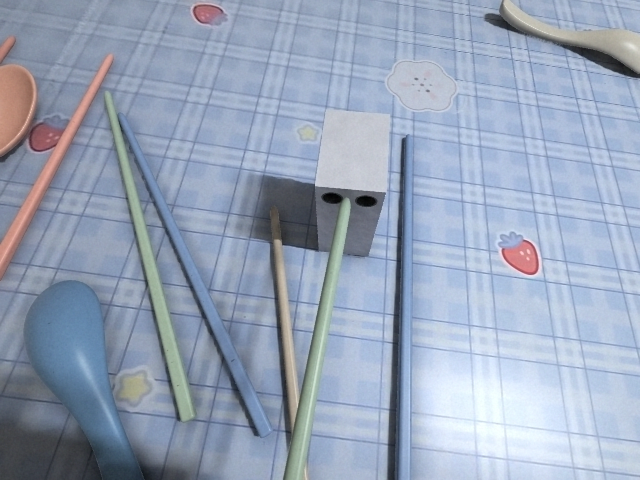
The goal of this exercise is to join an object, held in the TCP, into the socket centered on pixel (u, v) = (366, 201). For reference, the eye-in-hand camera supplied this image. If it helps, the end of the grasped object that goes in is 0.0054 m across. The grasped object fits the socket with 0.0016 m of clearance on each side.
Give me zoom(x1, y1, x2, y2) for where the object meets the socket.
zoom(300, 160, 400, 260)
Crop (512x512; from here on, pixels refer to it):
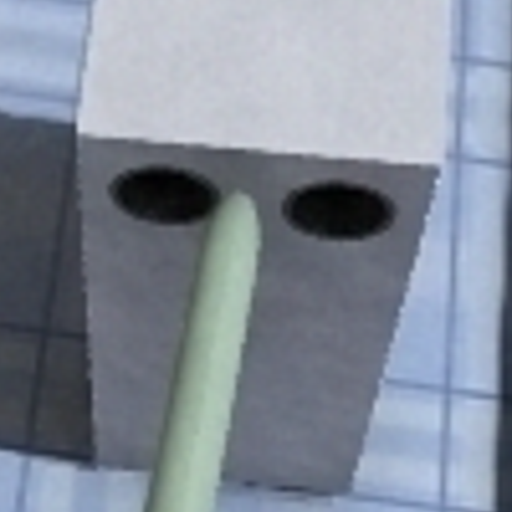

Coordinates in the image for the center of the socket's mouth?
[338, 211]

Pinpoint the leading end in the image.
[239, 193]

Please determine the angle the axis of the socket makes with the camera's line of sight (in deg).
58.9

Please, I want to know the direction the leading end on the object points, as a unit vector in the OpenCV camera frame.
[0.19, -0.89, 0.42]

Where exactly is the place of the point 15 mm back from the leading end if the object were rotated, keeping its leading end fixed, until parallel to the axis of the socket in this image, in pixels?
[224, 346]

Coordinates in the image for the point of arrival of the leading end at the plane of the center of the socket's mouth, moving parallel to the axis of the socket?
[240, 178]

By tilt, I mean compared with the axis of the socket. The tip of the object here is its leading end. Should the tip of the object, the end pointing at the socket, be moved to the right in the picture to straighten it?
No

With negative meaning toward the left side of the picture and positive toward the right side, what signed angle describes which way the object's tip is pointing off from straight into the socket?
+4.4°

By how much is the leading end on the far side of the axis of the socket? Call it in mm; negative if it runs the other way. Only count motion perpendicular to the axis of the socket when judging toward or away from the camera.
-4.4

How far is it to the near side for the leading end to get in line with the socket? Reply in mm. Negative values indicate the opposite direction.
-4.4

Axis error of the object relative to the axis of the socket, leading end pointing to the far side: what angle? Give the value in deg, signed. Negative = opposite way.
1.0
